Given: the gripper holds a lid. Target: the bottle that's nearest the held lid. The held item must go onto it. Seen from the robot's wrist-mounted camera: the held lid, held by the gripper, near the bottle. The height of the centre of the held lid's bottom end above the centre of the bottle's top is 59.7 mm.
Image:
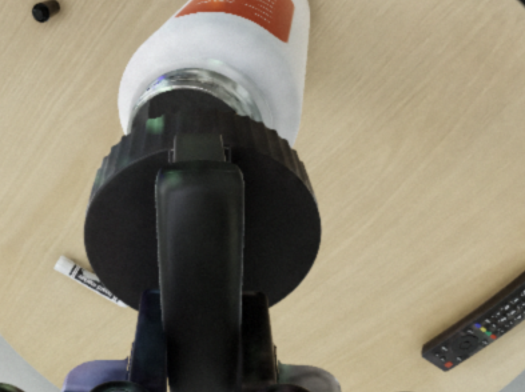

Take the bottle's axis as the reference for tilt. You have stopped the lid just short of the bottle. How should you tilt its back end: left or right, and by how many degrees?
Left, 13°

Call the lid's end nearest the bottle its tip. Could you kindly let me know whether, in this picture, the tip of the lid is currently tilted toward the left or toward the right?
The tip is tilted toward the left.

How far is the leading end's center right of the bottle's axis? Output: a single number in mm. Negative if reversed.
13.1

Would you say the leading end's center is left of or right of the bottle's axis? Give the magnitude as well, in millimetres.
Right, 13.1 mm

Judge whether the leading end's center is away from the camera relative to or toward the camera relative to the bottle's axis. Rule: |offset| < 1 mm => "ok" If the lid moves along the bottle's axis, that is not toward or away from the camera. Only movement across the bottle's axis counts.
Toward

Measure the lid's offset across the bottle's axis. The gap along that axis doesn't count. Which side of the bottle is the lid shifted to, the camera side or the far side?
The camera side, 18.4 mm.

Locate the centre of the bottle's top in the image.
[188, 146]

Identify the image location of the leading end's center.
[201, 205]

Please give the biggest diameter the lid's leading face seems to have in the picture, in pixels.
217 px

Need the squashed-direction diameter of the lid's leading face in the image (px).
176 px

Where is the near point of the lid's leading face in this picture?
[243, 112]

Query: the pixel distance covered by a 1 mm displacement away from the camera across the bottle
2.0

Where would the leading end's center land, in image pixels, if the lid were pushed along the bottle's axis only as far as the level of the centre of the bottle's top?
[233, 124]

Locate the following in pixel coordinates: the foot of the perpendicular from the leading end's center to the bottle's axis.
[145, 227]
